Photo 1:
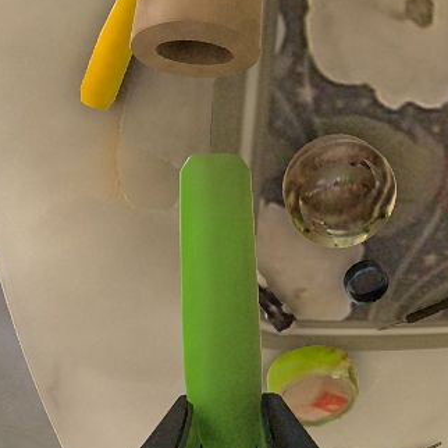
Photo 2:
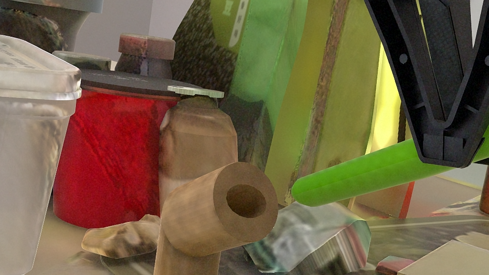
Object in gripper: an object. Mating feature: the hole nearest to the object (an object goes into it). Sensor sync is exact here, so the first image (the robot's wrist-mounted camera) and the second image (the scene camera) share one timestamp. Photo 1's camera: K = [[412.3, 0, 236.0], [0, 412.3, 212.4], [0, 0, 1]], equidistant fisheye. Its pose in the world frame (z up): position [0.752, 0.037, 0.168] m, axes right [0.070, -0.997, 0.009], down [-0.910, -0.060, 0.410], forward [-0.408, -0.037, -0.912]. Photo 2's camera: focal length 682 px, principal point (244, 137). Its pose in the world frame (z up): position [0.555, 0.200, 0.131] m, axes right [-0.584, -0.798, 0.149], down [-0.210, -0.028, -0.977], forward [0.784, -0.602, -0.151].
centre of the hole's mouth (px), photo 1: (194, 53)
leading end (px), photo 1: (215, 157)
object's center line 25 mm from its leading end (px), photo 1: (219, 269)
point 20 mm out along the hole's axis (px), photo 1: (186, 134)
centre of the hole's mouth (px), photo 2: (246, 201)
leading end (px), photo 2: (303, 194)
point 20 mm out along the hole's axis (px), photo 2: (280, 188)
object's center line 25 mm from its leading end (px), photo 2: (358, 176)
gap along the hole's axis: 24 mm
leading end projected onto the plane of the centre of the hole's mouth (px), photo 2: (261, 208)
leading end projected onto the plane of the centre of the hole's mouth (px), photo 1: (222, 59)

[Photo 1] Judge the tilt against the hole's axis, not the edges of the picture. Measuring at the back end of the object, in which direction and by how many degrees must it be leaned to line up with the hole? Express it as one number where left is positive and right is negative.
+6°

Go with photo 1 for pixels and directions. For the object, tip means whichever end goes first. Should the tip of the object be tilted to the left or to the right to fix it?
The tip should be tilted to the right.

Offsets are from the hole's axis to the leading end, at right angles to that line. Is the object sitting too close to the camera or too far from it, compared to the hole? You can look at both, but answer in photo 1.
Too far

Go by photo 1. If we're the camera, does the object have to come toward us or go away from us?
toward us

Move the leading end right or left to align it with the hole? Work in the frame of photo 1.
left

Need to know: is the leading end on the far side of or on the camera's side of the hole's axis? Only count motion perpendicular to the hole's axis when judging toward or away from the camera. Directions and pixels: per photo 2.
far side

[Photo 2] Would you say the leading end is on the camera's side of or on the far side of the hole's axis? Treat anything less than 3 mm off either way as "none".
far side

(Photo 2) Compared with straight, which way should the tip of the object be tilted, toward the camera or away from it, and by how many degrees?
Away from the camera, 5°
